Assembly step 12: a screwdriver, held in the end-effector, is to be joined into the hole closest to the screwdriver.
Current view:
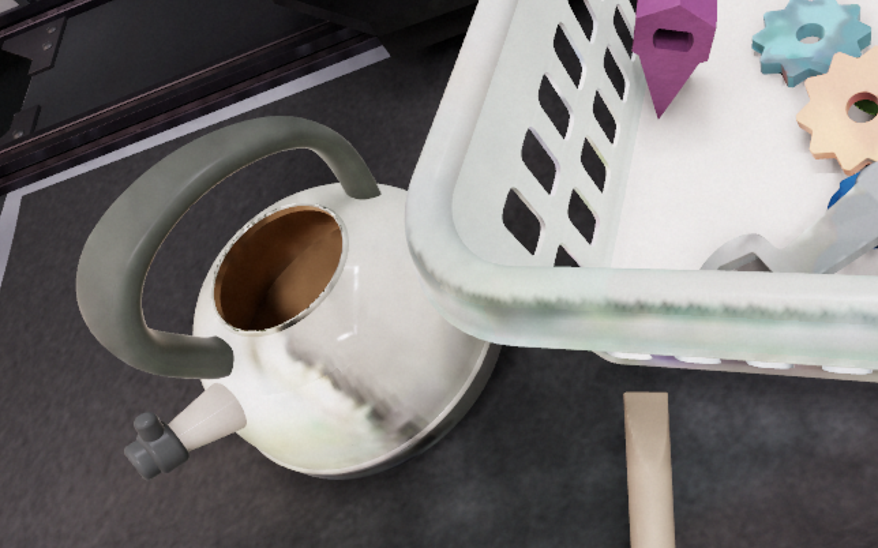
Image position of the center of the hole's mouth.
(673, 40)

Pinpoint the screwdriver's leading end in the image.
(645, 393)

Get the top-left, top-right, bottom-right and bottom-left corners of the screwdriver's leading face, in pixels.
(624, 390), (668, 391), (666, 395), (623, 394)

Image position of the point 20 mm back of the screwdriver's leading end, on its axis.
(648, 459)

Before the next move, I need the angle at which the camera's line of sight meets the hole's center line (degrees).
44

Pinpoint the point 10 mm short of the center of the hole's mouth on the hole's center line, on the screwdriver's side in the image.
(671, 58)

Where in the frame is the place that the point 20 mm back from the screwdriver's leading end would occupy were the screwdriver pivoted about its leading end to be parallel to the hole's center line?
(640, 460)

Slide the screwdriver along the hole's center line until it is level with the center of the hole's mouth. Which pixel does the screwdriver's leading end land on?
(672, 36)

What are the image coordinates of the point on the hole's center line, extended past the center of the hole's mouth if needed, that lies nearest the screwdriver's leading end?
(646, 395)

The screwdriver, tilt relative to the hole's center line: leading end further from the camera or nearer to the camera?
Further

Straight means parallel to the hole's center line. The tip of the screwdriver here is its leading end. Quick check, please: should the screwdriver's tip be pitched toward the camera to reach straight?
Yes

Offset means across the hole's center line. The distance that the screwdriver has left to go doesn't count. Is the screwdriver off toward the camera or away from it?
toward

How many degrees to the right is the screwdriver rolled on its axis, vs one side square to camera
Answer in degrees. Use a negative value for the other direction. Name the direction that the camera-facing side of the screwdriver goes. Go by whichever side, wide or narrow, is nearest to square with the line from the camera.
9

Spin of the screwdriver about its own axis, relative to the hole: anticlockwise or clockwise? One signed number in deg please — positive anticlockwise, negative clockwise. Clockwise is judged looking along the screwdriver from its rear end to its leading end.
-2

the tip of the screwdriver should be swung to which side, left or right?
right

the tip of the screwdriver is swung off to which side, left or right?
left
